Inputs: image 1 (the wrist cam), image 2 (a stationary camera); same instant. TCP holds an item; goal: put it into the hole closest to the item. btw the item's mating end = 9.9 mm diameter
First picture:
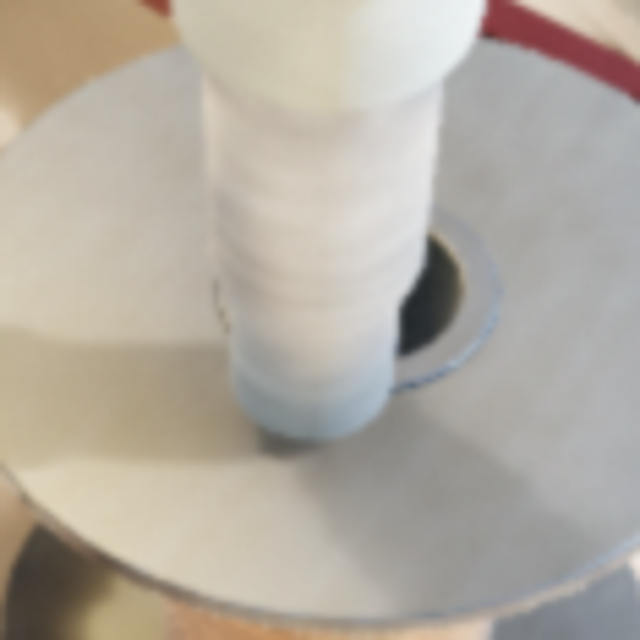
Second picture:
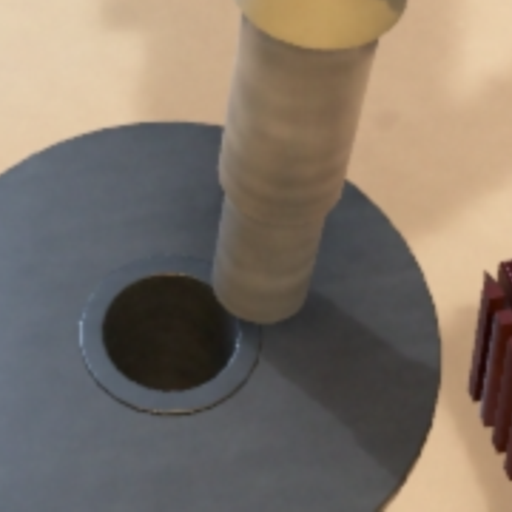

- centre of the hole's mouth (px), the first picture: [357, 285]
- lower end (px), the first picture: [311, 383]
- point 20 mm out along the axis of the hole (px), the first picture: [371, 117]
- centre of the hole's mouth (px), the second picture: [170, 331]
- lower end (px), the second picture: [259, 287]
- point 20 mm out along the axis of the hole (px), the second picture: [170, 223]
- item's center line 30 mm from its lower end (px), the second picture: [295, 99]
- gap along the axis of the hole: 1.5 mm
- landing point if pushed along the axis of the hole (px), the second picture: [258, 295]
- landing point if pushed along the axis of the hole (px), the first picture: [310, 394]

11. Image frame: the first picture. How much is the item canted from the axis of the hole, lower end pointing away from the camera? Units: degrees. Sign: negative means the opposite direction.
5

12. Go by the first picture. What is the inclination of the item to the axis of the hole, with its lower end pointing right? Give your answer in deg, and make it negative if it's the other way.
0

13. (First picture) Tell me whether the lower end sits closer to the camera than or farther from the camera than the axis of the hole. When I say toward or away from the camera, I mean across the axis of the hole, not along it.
closer

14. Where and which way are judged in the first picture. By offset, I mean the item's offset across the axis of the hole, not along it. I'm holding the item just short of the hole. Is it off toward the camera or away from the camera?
It's off toward the camera.

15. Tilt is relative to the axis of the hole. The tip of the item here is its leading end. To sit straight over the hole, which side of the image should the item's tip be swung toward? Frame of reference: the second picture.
Right
